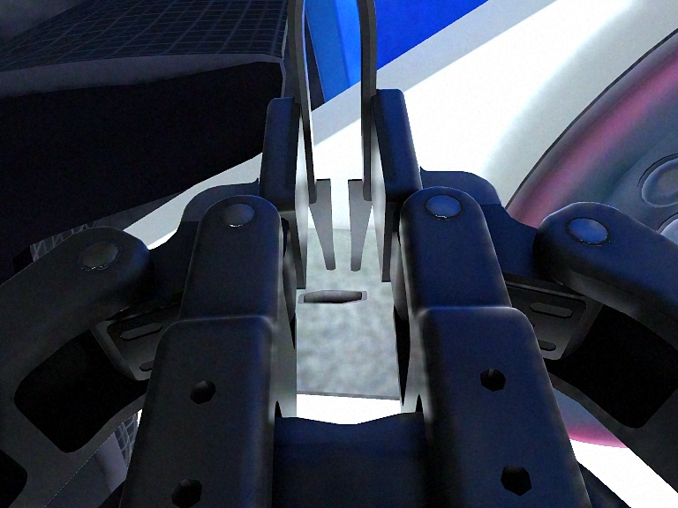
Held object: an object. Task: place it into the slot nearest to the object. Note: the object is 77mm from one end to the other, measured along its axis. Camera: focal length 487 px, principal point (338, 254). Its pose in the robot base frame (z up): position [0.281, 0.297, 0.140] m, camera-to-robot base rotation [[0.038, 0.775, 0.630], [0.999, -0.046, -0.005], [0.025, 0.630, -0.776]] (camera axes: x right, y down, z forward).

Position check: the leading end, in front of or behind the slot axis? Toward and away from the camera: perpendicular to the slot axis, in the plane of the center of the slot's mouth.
In front
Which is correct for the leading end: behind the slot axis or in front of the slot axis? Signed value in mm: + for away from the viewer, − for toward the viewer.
-3.9
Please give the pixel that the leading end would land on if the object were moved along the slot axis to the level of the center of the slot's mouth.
(344, 306)
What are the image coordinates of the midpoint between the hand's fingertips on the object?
(337, 131)
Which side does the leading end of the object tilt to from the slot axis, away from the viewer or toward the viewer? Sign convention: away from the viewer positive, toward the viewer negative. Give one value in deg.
-1
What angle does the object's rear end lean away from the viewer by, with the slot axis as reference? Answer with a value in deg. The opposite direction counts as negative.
1
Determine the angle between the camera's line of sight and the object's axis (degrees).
50
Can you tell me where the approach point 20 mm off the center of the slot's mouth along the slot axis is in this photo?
(329, 243)
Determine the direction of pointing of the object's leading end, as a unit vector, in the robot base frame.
[1.00, 0.00, 0.01]
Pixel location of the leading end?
(343, 270)
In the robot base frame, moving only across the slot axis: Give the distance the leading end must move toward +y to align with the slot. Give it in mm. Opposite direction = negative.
-3.4
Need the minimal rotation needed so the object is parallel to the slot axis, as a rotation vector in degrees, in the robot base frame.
[0, 1, 0]
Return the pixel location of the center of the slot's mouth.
(332, 297)
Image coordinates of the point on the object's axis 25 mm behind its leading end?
(339, 190)
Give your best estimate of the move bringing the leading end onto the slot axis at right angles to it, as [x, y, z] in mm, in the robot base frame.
[0.0, -3.4, -3.9]
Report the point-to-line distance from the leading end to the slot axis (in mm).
5.1
